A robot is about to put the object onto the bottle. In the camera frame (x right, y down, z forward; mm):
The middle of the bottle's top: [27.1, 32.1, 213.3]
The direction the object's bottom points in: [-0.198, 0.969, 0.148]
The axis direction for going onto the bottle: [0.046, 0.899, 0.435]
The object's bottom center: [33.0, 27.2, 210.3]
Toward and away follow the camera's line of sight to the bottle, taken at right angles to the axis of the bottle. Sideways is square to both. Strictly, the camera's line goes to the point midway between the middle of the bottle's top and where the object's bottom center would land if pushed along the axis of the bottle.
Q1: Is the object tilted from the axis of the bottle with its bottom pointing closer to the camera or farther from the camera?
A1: closer

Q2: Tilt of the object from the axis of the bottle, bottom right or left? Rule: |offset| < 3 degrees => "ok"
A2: left

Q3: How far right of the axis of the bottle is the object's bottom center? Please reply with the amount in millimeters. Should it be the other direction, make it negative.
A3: 6.3
